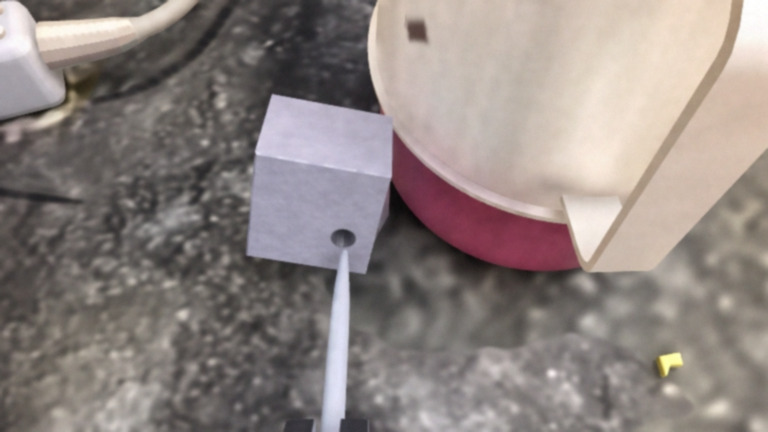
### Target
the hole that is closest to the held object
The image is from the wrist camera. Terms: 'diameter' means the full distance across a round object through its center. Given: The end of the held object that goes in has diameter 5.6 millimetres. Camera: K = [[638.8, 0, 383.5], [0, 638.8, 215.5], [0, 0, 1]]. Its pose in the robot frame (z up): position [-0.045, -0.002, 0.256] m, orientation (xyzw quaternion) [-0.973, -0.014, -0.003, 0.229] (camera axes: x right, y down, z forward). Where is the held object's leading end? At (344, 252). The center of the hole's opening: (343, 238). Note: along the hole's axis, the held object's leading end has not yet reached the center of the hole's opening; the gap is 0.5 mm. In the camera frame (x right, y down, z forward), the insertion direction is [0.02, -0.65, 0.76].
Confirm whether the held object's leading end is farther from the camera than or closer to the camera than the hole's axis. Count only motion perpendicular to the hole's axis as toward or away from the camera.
farther
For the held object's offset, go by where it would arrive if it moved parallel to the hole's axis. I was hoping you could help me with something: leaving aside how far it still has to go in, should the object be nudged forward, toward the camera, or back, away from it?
forward
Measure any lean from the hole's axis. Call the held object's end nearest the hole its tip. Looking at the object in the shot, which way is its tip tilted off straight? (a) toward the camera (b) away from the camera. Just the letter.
a
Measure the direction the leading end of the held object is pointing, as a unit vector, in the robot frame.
[-0.02, 0.93, -0.35]
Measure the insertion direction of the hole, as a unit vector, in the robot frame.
[0.00, 0.92, -0.39]
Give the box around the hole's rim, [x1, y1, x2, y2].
[331, 229, 355, 247]
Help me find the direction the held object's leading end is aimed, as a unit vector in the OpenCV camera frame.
[0.00, -0.68, 0.73]
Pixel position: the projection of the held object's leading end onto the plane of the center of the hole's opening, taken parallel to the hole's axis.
(344, 251)
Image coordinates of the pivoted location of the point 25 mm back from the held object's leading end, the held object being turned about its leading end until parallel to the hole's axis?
(338, 309)
